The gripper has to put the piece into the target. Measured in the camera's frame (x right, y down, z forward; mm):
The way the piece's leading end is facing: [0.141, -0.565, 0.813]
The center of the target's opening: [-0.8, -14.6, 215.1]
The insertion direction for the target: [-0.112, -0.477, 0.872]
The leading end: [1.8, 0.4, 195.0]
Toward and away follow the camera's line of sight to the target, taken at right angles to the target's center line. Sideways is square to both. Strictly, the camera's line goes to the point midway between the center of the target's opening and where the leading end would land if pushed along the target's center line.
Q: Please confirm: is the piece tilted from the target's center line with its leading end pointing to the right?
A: yes

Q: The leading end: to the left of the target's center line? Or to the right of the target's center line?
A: left

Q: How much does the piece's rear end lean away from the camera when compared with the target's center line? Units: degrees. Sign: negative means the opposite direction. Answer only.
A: 3

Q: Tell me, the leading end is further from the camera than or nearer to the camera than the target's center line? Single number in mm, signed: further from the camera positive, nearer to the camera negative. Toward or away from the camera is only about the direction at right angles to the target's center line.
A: 3
